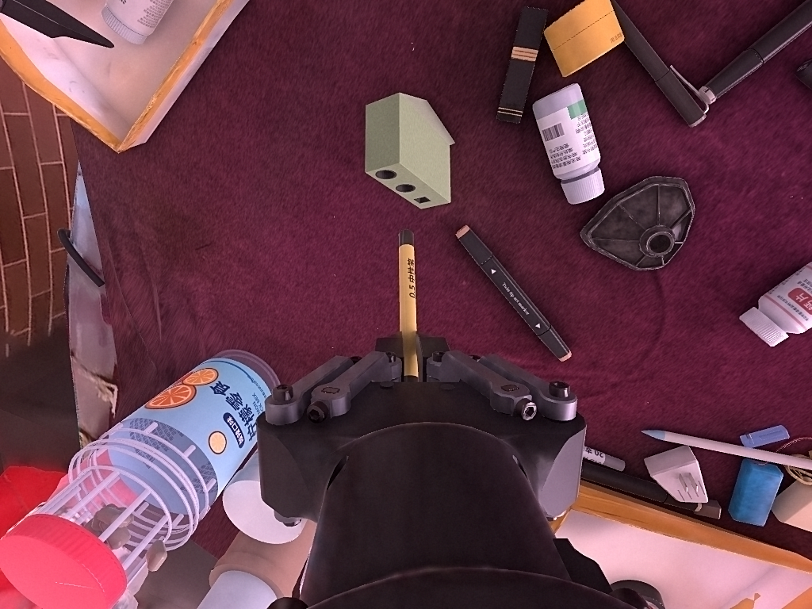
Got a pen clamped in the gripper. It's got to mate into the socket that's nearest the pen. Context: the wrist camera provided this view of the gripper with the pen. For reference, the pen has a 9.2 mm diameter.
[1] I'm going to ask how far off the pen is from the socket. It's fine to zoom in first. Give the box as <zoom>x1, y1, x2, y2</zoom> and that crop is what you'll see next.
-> <zoom>360, 150, 500, 290</zoom>
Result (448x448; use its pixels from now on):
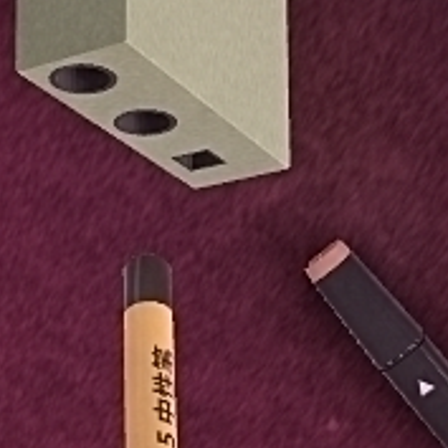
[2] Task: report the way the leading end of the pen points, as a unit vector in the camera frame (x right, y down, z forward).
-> [-0.02, -0.88, 0.47]
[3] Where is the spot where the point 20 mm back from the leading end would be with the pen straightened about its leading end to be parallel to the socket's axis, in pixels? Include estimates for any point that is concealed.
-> (147, 365)
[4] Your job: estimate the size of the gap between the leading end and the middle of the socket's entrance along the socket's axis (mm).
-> 31.9
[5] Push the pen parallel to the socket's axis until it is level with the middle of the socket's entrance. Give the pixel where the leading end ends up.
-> (146, 111)
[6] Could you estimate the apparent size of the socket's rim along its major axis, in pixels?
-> 51
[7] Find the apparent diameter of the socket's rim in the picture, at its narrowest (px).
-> 21
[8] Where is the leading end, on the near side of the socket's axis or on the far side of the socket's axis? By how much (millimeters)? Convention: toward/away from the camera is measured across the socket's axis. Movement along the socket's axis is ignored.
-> 5.6 mm to the near side
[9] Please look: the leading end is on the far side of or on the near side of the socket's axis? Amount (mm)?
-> 5.6 mm to the near side
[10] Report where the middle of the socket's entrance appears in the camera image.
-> (145, 122)
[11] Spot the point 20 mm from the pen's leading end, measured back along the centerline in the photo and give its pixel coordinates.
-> (149, 350)
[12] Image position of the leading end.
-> (147, 265)
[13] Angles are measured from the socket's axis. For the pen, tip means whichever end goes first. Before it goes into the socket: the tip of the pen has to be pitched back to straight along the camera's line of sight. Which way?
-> Toward the lens
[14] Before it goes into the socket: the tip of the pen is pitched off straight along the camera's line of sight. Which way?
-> Away from the lens
